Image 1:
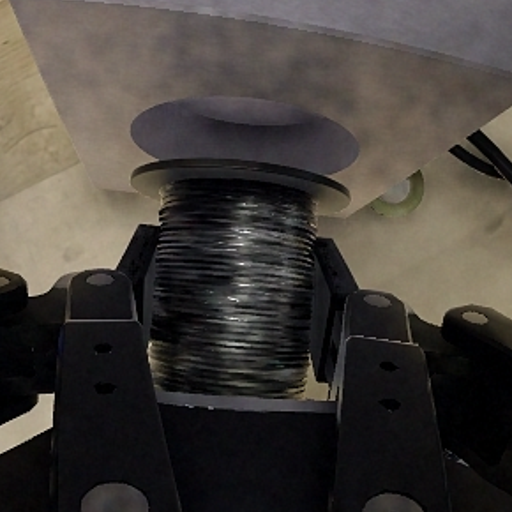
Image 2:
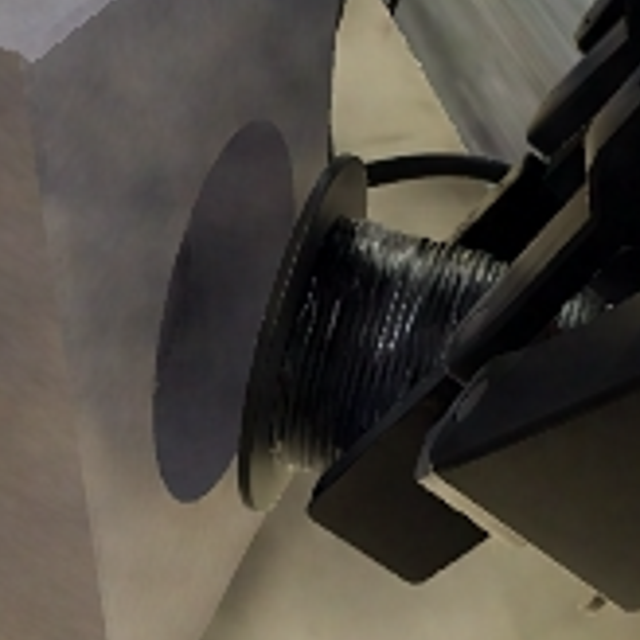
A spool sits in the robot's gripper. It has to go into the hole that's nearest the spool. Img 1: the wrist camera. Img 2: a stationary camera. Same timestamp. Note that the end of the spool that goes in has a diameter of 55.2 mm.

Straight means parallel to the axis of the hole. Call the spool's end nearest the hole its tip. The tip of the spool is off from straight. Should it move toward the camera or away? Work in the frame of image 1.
away
